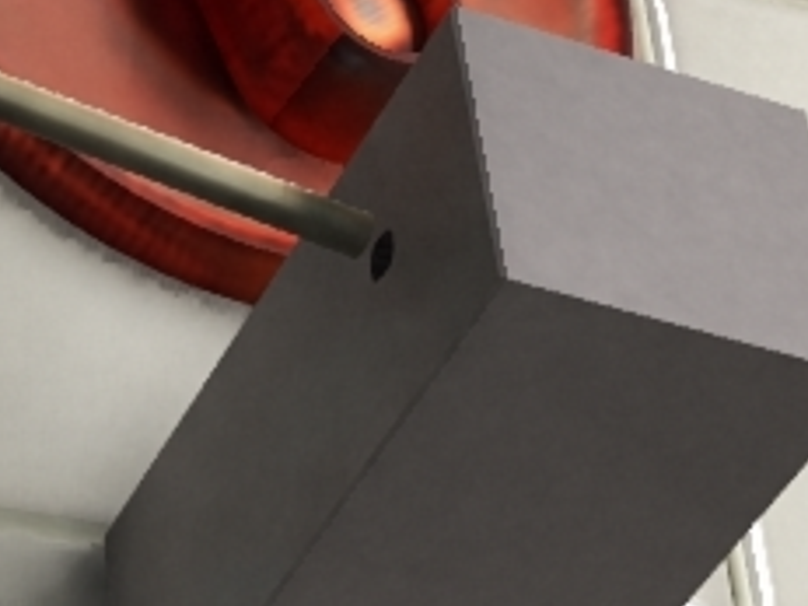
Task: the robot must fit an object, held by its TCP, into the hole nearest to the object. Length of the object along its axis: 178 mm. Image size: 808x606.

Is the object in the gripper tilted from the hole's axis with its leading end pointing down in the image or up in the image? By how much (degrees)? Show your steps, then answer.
Leading end at (363, 236)
30 mm back along its center line: (89, 131)
If it were straight, that would be at (86, 161)
The difference has a component of 30.1 px up in the image
At about 10.42 px/mm, that's 30.1 / 10.42 = 2.9 mm
Its tail end leans asin(2.9 / 30) = 6° that way, so its leading end points down in the image
Answer: Down, 6 degrees
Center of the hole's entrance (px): (382, 255)
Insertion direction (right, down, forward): [0.90, 0.21, 0.39]
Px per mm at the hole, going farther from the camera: 3.9
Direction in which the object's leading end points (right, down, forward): [0.89, 0.31, 0.34]
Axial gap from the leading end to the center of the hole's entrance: 3.5 mm
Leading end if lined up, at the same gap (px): (350, 247)
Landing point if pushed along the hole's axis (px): (394, 245)
